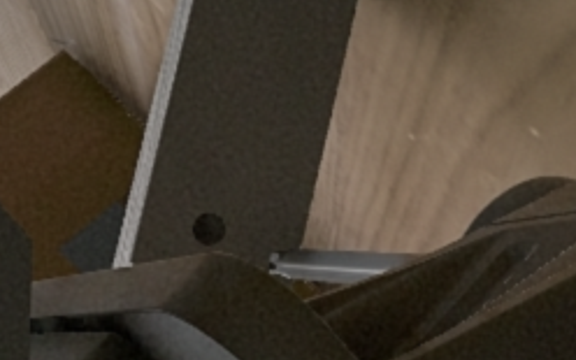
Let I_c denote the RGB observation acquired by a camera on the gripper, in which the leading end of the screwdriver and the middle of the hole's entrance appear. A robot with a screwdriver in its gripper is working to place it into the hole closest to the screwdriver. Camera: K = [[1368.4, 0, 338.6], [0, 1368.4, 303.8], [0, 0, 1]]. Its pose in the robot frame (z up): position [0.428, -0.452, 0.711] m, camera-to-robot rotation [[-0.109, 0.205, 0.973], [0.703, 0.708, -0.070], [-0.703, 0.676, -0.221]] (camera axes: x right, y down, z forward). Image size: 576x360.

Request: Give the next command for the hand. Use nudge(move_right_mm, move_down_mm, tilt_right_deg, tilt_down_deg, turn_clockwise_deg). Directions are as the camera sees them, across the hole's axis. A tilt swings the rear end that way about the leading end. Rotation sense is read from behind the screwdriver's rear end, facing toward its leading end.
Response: nudge(-12.5, -7.0, -7, -5, 0)

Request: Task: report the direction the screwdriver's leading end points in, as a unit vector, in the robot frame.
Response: [0.93, -0.37, 0.02]

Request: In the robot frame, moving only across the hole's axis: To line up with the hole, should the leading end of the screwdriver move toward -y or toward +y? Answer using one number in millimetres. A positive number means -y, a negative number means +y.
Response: 13.4

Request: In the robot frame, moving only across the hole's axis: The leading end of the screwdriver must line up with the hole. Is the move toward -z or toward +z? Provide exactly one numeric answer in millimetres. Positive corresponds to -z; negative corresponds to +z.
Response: -4.3

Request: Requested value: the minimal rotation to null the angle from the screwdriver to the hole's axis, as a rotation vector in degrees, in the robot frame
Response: [0, 1, 9]

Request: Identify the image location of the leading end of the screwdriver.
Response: [272, 262]

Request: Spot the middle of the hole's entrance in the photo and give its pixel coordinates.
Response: [209, 229]

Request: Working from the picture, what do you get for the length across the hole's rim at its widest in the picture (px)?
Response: 34

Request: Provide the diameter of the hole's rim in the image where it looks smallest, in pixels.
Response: 33

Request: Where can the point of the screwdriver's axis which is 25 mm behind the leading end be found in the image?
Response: [316, 265]

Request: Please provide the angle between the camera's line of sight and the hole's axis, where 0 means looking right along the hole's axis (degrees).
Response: 11

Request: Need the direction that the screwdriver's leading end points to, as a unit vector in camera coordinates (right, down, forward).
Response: [-0.38, -0.05, 0.92]

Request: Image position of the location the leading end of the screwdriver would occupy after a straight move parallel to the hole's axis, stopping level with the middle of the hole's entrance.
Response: [267, 264]
